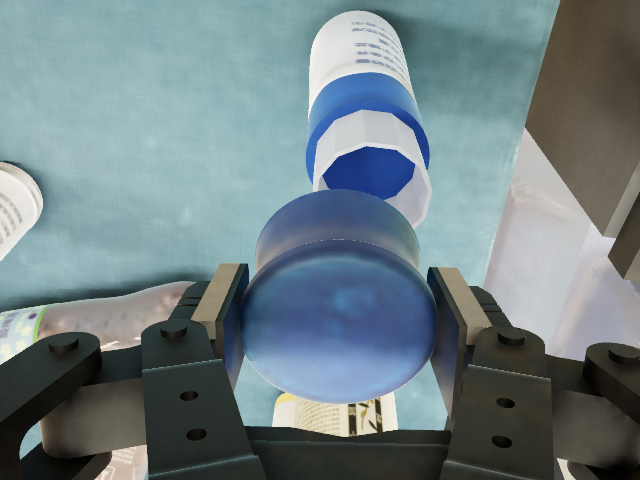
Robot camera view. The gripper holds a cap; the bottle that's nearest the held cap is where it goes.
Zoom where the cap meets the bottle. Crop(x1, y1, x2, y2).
crop(190, 100, 500, 410)
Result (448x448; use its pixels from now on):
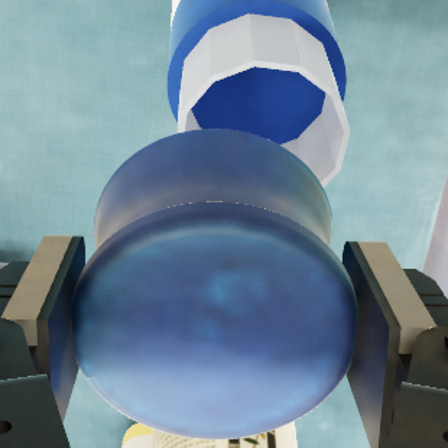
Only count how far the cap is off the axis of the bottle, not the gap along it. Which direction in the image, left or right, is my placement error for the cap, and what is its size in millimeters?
Left, 11.4 mm
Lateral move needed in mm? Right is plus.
11.4 mm
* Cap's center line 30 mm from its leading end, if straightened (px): [213, 335]
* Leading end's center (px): [213, 233]
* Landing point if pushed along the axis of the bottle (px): [212, 148]
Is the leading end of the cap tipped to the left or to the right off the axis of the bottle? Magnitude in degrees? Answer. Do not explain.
0.0°
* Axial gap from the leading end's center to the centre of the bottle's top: 34.1 mm
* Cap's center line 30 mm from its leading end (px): [213, 334]
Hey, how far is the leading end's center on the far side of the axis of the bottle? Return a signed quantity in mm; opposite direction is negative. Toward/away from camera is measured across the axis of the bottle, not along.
+1.2
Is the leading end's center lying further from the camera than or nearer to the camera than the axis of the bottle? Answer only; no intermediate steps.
Further
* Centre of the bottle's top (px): [262, 141]
